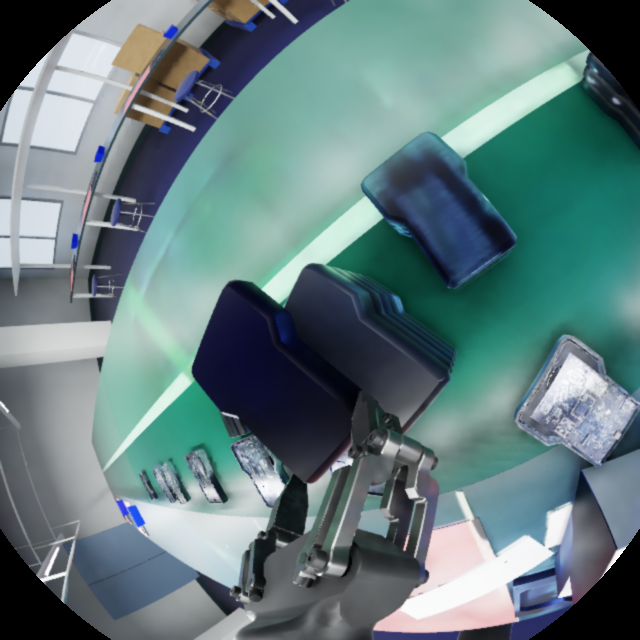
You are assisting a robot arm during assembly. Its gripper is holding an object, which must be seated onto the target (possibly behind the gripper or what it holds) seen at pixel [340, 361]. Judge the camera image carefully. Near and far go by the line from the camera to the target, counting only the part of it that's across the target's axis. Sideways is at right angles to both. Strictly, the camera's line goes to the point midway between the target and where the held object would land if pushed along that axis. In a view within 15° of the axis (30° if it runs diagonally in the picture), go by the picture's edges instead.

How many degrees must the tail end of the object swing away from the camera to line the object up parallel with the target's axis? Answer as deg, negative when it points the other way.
+5.4

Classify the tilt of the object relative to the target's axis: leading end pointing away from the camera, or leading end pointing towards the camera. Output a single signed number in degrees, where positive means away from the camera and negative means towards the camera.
+5.4

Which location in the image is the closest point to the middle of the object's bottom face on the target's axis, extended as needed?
(321, 367)

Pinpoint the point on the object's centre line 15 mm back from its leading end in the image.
(264, 385)

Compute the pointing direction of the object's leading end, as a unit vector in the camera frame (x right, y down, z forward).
[0.45, -0.02, 0.89]

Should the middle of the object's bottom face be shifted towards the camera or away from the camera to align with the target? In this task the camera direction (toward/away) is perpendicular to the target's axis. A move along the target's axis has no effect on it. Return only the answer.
towards

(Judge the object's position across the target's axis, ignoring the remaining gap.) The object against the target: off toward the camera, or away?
away

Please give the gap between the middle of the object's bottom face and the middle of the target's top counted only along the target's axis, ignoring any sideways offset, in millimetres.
26.1

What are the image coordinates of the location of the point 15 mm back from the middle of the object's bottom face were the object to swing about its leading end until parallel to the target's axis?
(263, 385)

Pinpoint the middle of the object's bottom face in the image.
(277, 381)

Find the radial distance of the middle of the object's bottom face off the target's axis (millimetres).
42.8
